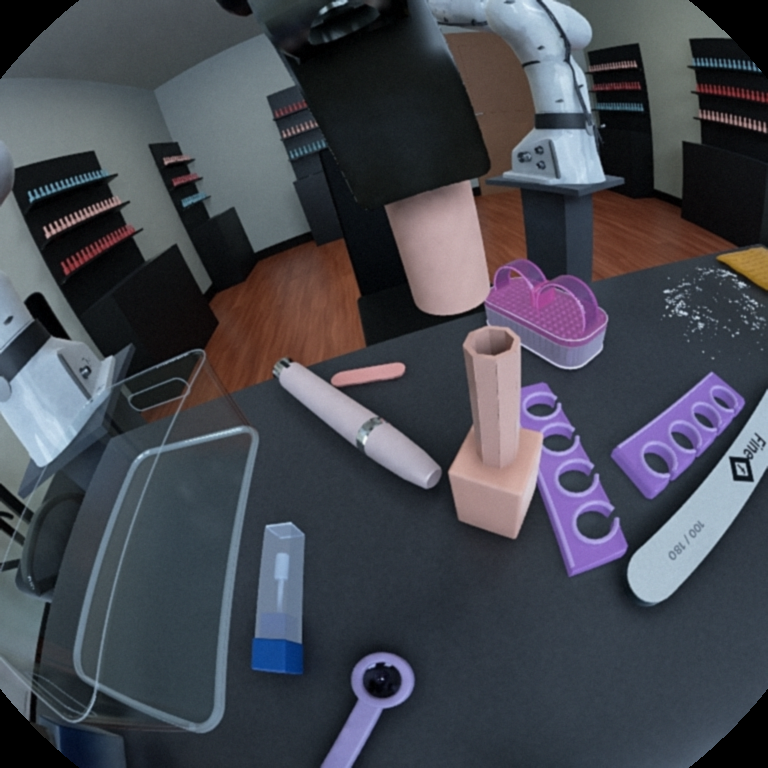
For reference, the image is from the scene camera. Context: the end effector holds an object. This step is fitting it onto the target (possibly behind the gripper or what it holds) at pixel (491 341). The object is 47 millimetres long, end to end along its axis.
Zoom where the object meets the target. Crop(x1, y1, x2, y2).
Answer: crop(310, 150, 590, 430)
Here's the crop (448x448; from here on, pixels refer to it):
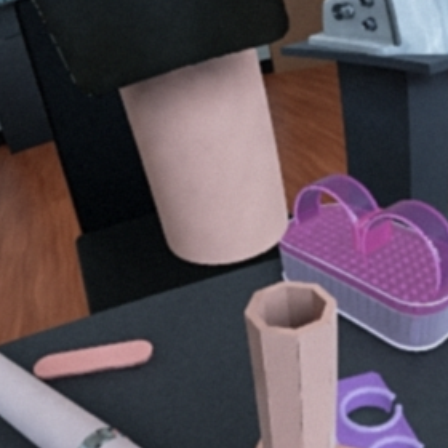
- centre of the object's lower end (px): (226, 226)
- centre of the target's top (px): (290, 306)
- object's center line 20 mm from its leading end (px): (195, 98)
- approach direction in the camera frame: [0.26, 0.73, 0.63]
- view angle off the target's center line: 54°
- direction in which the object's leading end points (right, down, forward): [0.30, 0.65, 0.69]
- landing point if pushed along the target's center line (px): (238, 290)
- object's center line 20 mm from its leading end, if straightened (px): (199, 93)
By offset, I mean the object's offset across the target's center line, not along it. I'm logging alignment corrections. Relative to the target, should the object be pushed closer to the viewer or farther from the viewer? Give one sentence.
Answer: It should be pushed closer to the viewer.
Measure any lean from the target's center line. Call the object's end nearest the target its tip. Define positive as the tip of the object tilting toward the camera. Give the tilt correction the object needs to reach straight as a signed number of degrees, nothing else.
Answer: 6
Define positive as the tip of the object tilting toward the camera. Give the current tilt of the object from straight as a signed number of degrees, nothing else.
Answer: -6
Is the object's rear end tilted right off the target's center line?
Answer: no
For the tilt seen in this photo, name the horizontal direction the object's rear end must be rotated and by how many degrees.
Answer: Right, 2°
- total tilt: 6°
